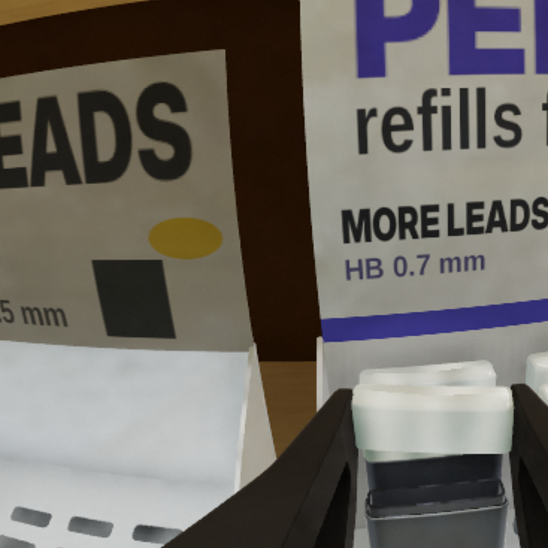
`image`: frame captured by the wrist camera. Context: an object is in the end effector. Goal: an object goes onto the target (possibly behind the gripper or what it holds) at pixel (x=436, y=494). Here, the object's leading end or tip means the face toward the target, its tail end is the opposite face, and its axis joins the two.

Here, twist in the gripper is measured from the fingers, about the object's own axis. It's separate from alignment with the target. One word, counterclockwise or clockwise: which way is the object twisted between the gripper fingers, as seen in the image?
clockwise
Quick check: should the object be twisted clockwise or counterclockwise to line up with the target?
counterclockwise
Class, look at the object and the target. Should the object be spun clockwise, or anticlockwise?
anticlockwise
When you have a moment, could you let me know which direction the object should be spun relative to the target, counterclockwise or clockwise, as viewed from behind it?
Counterclockwise
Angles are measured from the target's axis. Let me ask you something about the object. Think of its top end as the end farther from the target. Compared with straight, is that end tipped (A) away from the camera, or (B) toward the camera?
B
